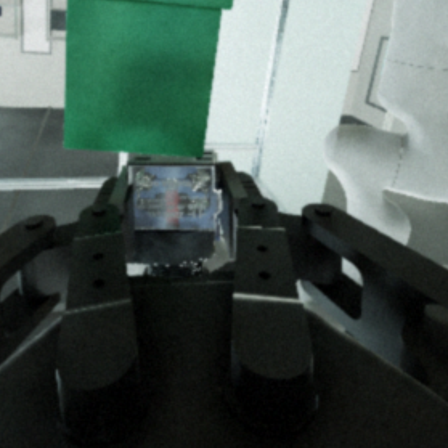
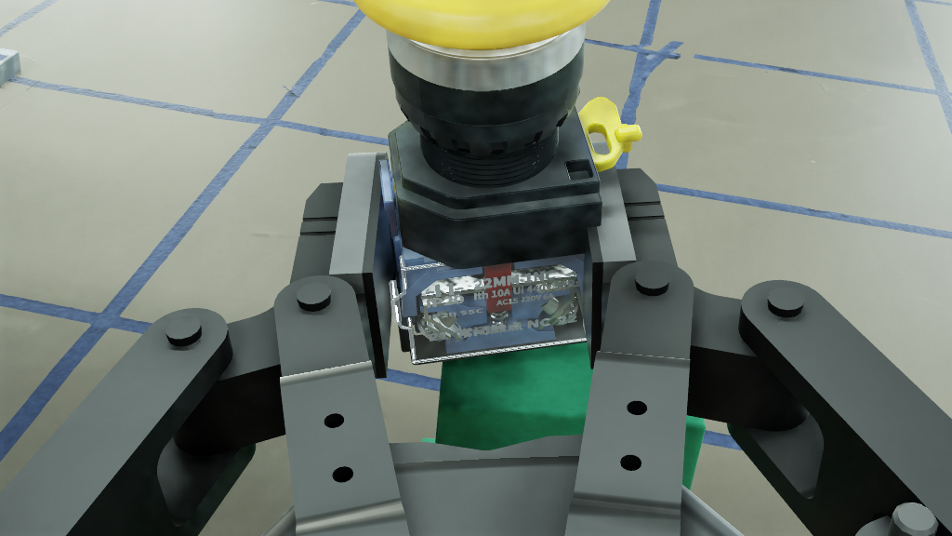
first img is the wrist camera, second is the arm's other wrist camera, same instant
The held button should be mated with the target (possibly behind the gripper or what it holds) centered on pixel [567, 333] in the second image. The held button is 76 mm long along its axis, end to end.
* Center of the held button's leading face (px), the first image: (174, 155)
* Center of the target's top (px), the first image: (137, 127)
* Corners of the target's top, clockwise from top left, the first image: (89, 104), (190, 112), (204, 158), (62, 149)
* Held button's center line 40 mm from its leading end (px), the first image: (177, 255)
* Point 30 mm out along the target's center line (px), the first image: (132, 193)
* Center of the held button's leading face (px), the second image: (490, 300)
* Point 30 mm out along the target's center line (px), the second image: (589, 197)
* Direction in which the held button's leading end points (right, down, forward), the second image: [0.03, 0.69, 0.73]
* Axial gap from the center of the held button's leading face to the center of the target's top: 9.2 mm
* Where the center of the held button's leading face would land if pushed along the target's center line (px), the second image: (486, 340)
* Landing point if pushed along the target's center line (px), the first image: (177, 134)

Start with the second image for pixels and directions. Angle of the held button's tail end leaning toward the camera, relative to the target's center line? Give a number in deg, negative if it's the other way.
15

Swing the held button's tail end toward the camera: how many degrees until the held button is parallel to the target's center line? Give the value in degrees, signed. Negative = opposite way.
-15

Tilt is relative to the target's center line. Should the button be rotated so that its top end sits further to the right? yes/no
yes

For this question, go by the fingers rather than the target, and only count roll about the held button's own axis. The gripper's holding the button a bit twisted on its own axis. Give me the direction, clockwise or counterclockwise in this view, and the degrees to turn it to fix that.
Clockwise, 7°

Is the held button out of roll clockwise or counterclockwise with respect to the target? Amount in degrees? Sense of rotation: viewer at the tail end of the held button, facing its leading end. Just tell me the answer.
Counterclockwise, 10°

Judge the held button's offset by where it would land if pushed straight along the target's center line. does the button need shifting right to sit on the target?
yes

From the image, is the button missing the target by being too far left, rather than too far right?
Yes

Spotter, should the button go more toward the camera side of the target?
No

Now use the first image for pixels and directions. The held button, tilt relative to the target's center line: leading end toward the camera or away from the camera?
Away

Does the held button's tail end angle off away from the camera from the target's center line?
No
